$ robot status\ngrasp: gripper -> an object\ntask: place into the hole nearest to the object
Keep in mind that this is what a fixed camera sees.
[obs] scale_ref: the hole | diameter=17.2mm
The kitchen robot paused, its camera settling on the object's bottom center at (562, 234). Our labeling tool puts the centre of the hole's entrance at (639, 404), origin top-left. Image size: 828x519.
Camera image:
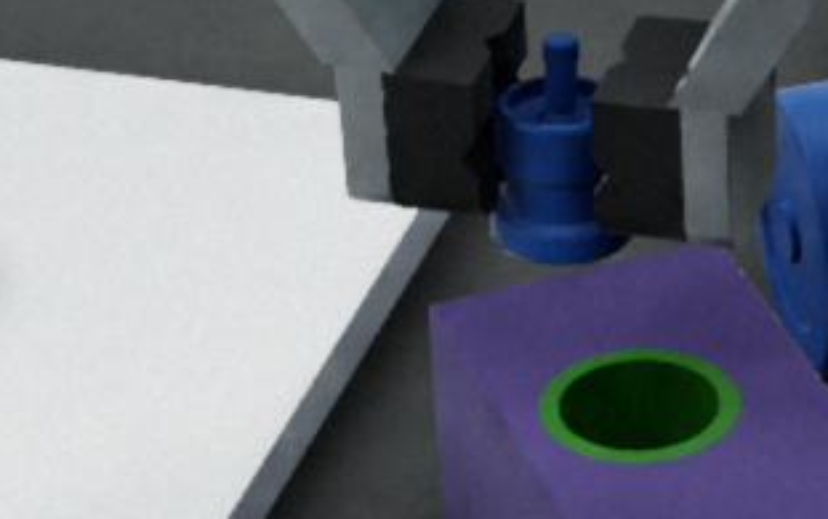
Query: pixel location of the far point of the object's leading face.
(561, 202)
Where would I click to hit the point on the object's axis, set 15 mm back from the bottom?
(561, 103)
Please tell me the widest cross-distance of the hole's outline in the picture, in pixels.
162
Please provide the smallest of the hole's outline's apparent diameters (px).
91
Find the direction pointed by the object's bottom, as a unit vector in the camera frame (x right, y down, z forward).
[0.00, 0.89, 0.46]
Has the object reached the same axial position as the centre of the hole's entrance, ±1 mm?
No
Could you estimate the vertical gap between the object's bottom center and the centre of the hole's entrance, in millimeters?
23
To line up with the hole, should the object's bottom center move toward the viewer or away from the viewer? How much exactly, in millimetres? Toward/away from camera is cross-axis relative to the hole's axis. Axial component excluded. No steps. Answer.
2 mm away
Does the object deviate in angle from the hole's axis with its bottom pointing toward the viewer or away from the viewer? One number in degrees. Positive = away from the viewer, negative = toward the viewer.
-5
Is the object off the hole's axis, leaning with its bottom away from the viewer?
No
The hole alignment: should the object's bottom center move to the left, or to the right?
Right
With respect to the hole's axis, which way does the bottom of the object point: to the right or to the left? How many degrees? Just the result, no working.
2° left
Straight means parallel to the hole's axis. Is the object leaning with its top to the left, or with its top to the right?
Top to the right
